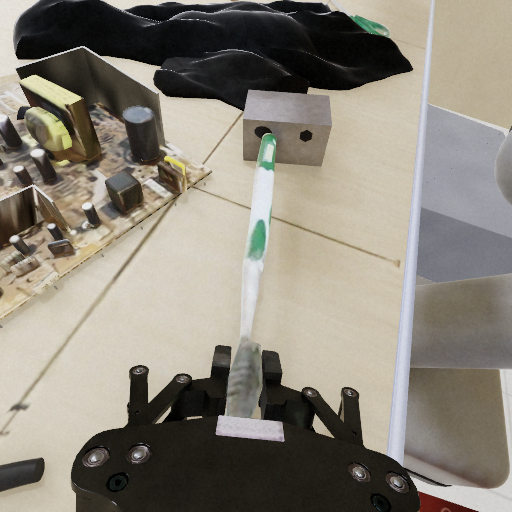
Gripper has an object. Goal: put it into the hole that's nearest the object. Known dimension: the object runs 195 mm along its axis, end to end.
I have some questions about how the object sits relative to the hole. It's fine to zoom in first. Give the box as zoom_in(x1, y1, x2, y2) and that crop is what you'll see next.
zoom_in(210, 100, 310, 200)
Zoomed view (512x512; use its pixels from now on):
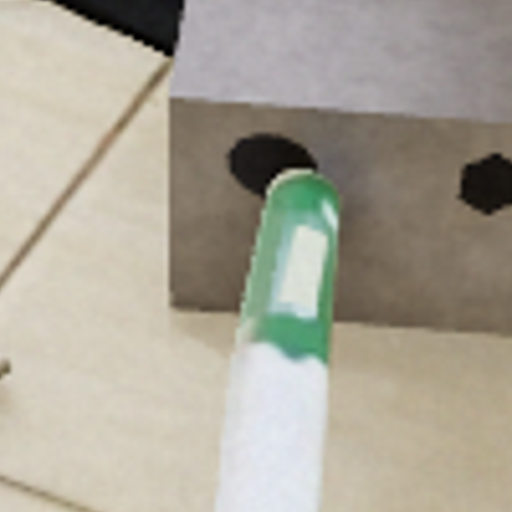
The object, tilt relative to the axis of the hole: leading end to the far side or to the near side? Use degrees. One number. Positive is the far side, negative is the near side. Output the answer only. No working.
-1
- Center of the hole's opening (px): [273, 167]
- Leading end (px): [304, 196]
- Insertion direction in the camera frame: [0.09, -0.82, 0.56]
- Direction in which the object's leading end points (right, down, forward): [0.10, -0.83, 0.55]
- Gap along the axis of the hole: 3.0 mm
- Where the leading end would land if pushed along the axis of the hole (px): [306, 183]
